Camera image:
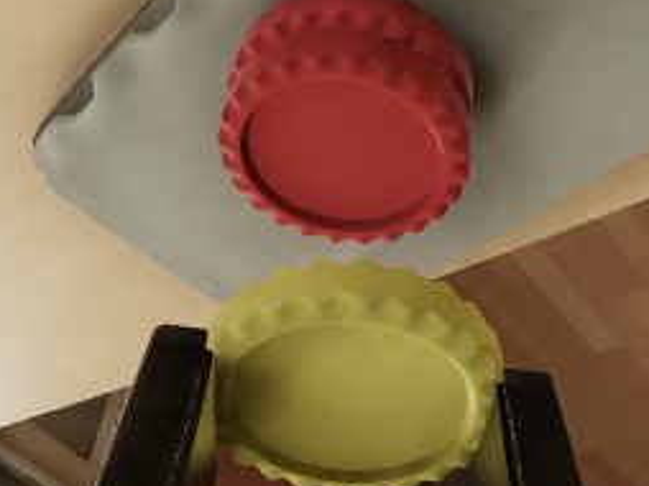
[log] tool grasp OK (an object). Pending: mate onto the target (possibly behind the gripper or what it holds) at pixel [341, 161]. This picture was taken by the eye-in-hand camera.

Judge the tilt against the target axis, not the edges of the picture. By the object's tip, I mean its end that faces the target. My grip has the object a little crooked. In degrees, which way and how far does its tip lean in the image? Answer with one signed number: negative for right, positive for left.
3°
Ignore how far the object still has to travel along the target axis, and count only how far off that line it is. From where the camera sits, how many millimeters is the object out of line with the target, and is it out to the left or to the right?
5 mm, to the right
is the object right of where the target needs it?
yes
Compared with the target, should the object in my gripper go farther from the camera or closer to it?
It should go closer to the camera.
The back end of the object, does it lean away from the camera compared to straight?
No
